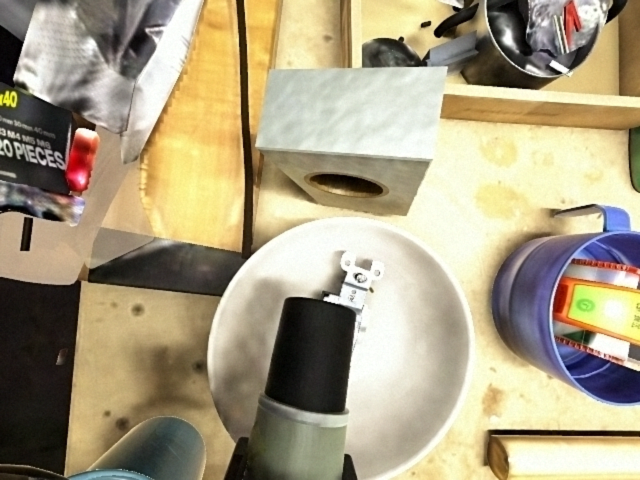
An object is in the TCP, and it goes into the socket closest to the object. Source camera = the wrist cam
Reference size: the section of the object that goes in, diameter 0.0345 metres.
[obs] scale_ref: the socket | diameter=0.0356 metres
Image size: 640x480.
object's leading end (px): (320, 303)
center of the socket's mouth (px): (345, 186)
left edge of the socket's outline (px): (308, 180)
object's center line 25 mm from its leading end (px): (310, 362)
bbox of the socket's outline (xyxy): [309, 173, 383, 196]
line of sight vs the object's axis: 84 degrees
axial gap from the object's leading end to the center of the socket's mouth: 56.5 mm
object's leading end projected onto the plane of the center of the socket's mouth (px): (340, 185)
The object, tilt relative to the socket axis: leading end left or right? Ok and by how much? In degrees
0 degrees
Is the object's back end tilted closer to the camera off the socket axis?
yes
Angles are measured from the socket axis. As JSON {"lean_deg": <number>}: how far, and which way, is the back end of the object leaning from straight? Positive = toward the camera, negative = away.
{"lean_deg": 18}
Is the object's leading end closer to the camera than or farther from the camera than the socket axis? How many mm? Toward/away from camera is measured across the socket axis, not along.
0.3 mm closer
